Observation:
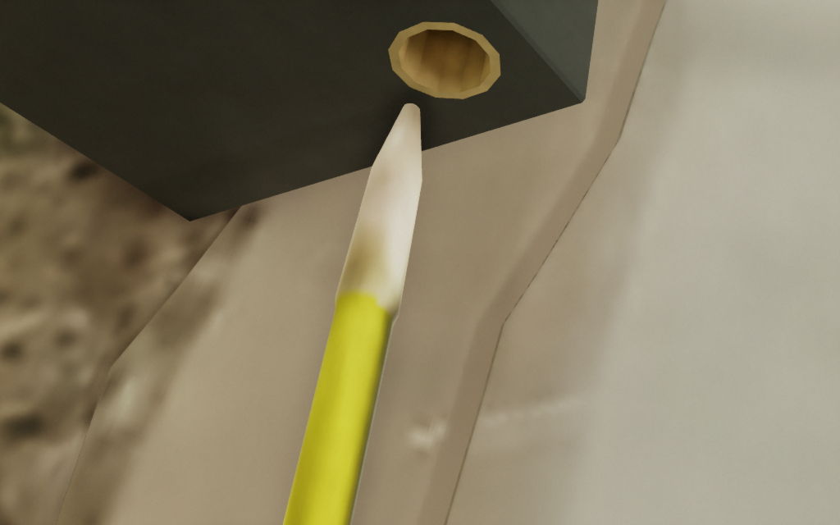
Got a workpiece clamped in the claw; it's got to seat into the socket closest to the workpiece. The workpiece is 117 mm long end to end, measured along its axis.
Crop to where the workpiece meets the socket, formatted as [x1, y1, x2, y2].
[210, 0, 670, 460]
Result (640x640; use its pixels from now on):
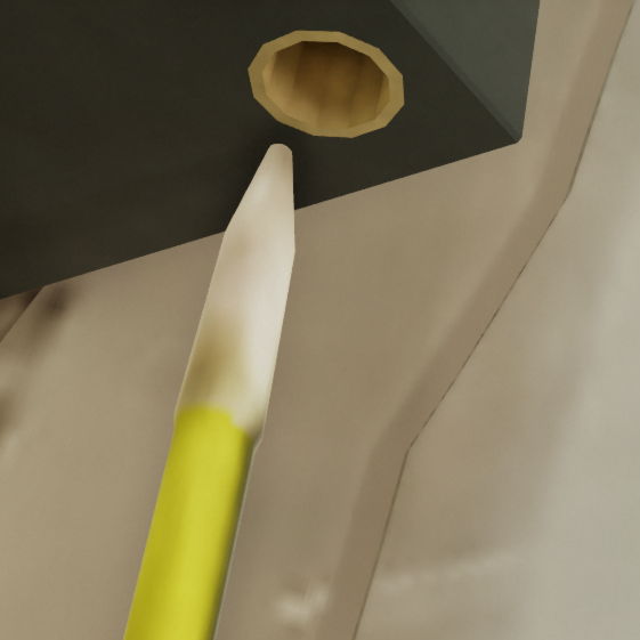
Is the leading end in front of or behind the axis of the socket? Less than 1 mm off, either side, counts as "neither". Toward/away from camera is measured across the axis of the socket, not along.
Behind
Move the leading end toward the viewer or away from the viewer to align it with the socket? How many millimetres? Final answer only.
Toward, 8 mm
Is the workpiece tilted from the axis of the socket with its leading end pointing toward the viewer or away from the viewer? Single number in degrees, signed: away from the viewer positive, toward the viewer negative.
0
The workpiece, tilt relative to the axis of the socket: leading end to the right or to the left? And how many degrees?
0 degrees
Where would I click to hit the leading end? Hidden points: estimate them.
[280, 151]
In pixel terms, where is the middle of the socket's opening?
[326, 86]
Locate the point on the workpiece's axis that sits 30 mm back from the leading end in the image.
[197, 514]
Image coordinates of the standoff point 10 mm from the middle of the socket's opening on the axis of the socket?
[300, 200]
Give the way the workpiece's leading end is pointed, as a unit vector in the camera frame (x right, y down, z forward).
[0.18, -0.88, 0.44]
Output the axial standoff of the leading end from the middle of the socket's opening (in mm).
1 mm
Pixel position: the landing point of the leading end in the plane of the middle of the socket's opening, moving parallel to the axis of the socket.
[282, 143]
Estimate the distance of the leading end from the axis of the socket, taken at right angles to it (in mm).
8 mm
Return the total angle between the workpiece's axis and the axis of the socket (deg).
0 degrees
